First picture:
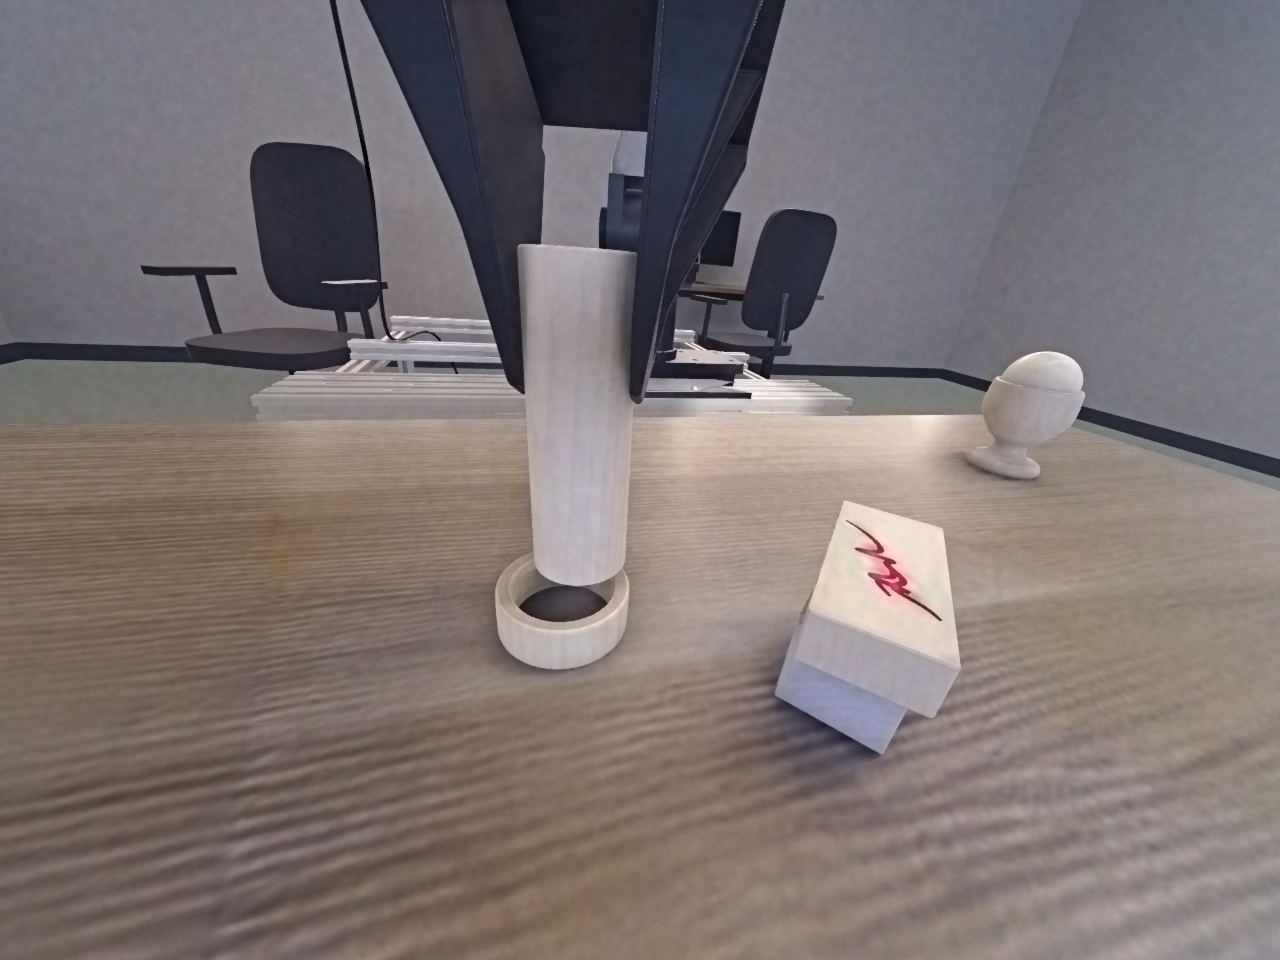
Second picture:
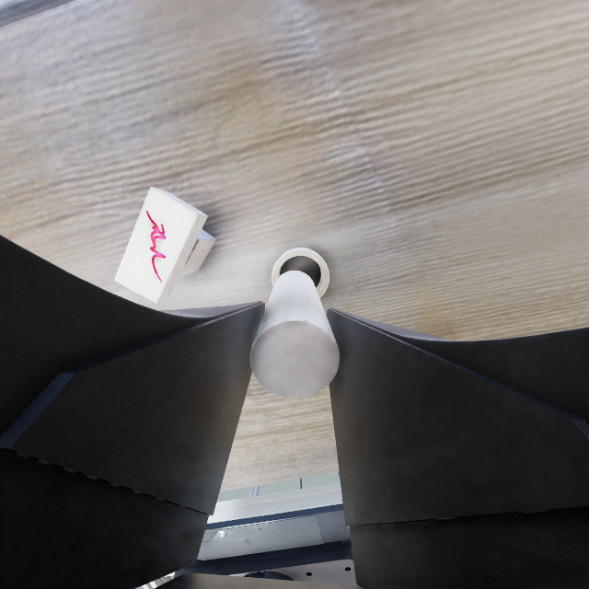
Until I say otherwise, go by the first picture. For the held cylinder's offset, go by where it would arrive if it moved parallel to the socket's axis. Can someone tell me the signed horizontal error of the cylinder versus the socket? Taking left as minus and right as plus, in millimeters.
+5.1 mm
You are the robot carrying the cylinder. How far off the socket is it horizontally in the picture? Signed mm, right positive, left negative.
+5.1 mm
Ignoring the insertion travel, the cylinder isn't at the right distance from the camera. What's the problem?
It's too far from the camera.
